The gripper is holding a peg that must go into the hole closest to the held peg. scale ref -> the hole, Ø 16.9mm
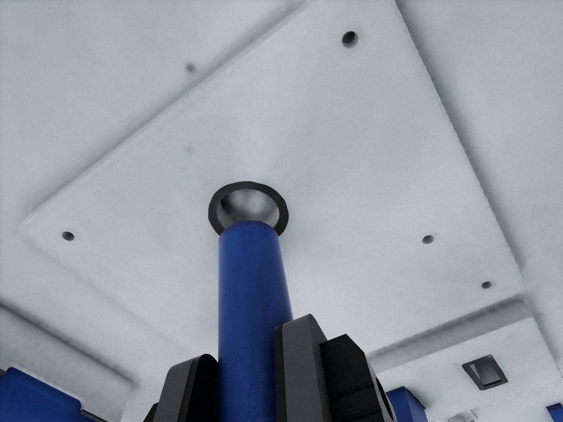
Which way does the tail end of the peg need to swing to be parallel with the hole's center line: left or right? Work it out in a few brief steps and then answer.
Leading end at [248, 242]
30 mm back along its center line: [258, 341]
If it were straight, that would be at [241, 338]
The difference has a component of 17.0 px right
At about 4.87 px/mm, that's 17.0 / 4.87 = 3.5 mm
Its tail end leans asin(3.5 / 30) = 7° that way, so its leading end points left
Final answer: left
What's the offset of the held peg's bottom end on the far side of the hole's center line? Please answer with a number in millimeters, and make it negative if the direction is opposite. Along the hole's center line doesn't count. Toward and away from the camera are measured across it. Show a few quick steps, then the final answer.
Leading end at [248, 242], hole at [247, 215]
Gap along the axis ≈ 6.4 mm
Pushed straight in, it lands at [249, 227]
Its miss has a component of 11.8 px farther from the camera
Scale that way ≈ 2.86 px/mm
Offset = 11.8 / 2.86 = 4.1 mm
Final answer: 4.1
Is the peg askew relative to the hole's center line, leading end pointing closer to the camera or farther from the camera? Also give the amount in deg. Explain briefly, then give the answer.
If it were straight, the peg would be seen about 41° from end-on
It's seen about 43° from end-on
Its tail end leans 43 - 41 = 2° farther from the camera, so its leading end points closer to the camera
Final answer: 2° closer
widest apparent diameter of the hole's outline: 63 px
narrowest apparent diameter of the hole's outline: 50 px
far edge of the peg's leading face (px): [246, 263]
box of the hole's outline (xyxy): [216, 189, 279, 239]
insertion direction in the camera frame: [-0.02, -0.59, 0.81]
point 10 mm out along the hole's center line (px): [245, 239]
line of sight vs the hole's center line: 37°
